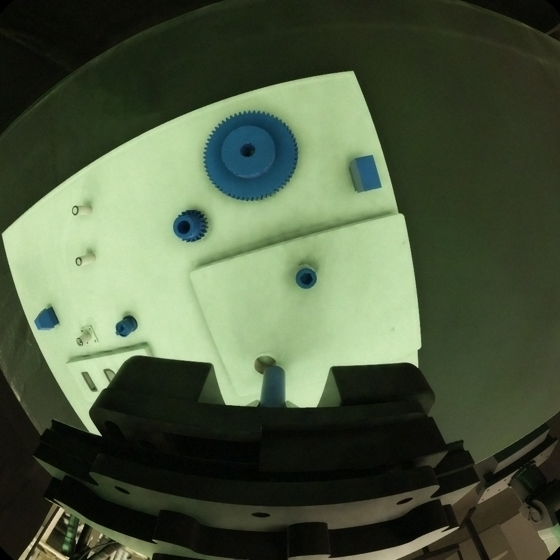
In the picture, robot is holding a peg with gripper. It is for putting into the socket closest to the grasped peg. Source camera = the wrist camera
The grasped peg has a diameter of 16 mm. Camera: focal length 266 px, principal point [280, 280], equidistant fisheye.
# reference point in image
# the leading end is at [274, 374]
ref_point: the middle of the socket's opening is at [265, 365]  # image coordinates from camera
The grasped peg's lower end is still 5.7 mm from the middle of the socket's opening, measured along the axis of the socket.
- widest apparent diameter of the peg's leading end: 22 px
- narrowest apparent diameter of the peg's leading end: 18 px
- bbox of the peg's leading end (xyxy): [263, 365, 285, 383]
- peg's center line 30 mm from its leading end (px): [272, 399]
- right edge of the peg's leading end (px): [285, 375]
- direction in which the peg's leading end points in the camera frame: [0.02, -0.22, 0.97]
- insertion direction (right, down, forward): [0.02, -0.24, 0.97]
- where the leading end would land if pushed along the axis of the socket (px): [274, 370]
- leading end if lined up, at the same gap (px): [264, 369]
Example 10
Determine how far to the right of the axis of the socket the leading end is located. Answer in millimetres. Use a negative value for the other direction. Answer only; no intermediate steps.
7.1
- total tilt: 1°
